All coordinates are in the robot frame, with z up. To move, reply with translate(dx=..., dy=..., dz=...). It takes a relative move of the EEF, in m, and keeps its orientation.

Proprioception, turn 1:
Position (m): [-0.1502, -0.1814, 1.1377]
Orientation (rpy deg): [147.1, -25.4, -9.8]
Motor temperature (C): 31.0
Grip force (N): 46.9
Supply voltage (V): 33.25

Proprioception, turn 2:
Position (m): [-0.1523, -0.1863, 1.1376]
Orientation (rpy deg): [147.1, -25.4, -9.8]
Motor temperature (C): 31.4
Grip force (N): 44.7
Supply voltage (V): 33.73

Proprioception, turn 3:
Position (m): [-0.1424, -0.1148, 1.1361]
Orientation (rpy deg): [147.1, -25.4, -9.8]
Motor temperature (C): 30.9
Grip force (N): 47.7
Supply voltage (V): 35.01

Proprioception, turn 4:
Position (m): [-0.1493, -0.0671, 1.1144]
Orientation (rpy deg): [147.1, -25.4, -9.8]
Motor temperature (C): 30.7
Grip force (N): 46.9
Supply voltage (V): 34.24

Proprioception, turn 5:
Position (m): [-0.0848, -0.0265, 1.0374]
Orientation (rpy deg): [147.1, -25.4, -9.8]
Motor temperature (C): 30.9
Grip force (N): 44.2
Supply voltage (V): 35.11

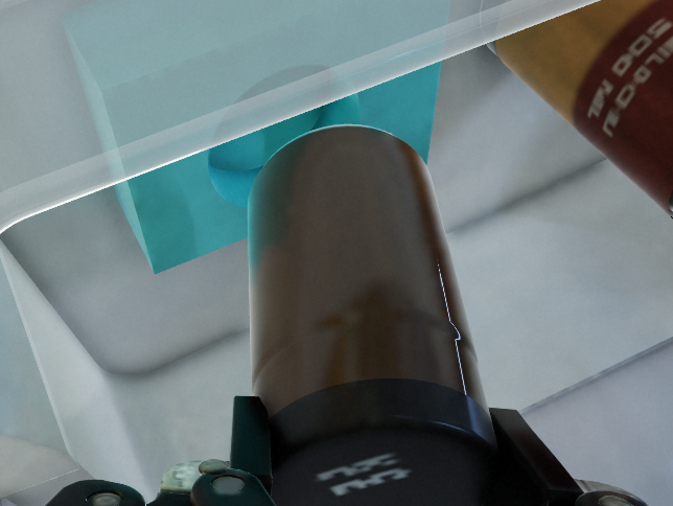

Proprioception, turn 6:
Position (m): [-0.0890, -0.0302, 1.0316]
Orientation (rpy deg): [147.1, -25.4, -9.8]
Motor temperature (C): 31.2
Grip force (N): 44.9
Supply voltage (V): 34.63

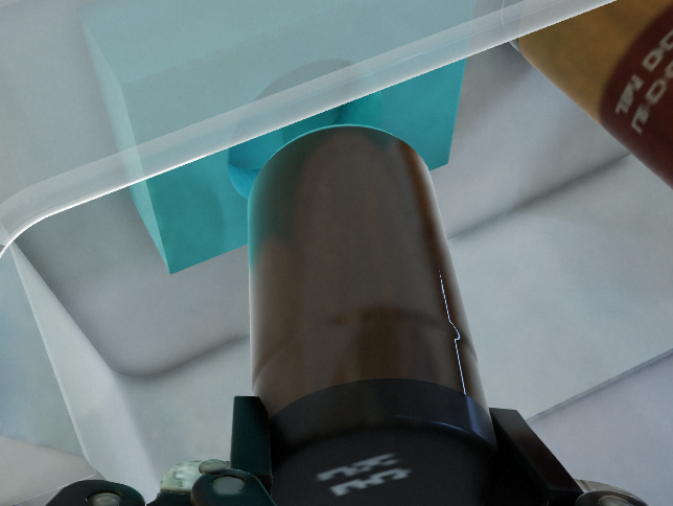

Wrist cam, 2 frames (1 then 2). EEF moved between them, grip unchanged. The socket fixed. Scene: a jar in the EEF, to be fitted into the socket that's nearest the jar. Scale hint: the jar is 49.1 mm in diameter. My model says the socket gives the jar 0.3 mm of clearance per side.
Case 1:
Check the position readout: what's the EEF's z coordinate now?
1.0316

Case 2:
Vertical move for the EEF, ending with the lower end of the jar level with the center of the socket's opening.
translate(dx=0.0000, dy=0.0000, dz=-0.0248)

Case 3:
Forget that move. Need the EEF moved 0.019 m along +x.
translate(dx=0.0190, dy=0.0000, dz=0.0000)

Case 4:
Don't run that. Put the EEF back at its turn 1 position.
translate(dx=-0.0612, dy=-0.1512, dz=0.1061)
